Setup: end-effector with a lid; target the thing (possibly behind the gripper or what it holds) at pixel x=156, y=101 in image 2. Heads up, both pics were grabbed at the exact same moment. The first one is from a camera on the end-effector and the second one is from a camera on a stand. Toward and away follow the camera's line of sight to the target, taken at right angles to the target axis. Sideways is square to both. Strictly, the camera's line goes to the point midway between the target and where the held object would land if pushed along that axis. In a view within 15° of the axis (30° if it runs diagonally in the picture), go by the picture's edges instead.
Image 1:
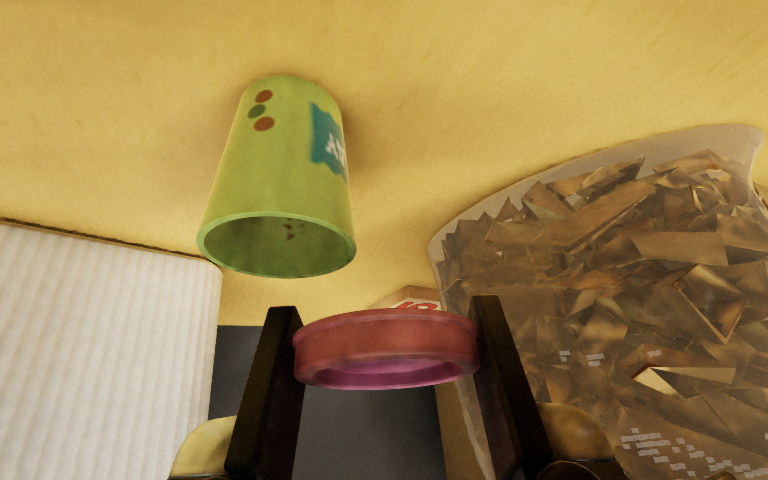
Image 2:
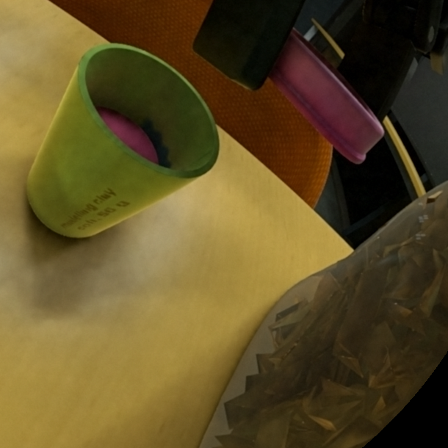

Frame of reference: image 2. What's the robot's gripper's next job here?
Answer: Swing the lid's tail end 4° down in the image and 3° closer to the camera, pivoting on its leading end. Move the lid 24.7 mm up in the image and 16.2 mm closer to the camera. Then slide it straight on.
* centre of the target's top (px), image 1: [281, 252]
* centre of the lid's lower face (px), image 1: [385, 339]
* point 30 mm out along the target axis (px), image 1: [272, 358]
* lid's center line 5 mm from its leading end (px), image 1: [386, 358]
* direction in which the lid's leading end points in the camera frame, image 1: [-0.05, -0.85, 0.52]
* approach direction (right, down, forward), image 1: [-0.06, -0.89, 0.45]
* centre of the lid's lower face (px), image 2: [302, 88]
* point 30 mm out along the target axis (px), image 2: [230, 12]
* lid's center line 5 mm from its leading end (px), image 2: [314, 74]
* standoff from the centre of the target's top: 26.5 mm
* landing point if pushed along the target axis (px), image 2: [236, 147]
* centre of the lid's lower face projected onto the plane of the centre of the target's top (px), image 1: [380, 251]
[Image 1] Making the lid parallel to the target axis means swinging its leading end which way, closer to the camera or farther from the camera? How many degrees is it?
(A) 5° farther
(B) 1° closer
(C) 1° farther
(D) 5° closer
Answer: D
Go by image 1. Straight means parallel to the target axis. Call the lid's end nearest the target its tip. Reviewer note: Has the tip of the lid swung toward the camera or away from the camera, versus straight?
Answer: The tip has swung 5° away from the camera.
